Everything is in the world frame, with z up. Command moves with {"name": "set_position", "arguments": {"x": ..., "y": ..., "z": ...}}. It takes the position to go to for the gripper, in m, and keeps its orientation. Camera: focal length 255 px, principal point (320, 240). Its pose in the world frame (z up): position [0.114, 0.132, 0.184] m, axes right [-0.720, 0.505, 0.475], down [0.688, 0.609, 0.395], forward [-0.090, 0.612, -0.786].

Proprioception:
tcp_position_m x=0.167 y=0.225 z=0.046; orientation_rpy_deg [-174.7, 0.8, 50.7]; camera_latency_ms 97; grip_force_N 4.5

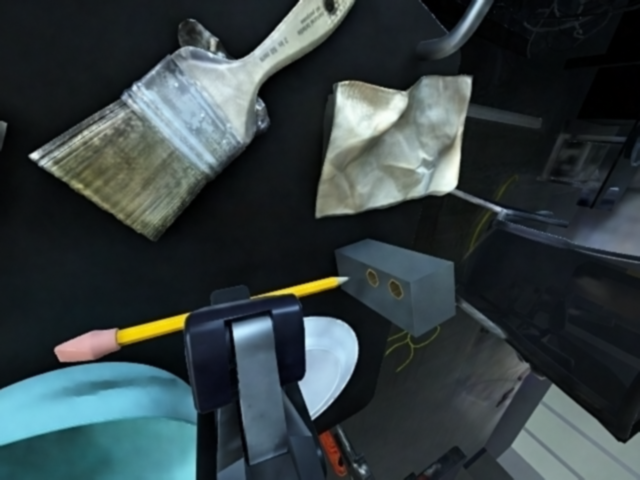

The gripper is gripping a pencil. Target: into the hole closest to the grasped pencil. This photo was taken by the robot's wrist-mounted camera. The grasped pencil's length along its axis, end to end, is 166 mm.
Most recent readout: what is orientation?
[-174.7, 0.8, 50.7]
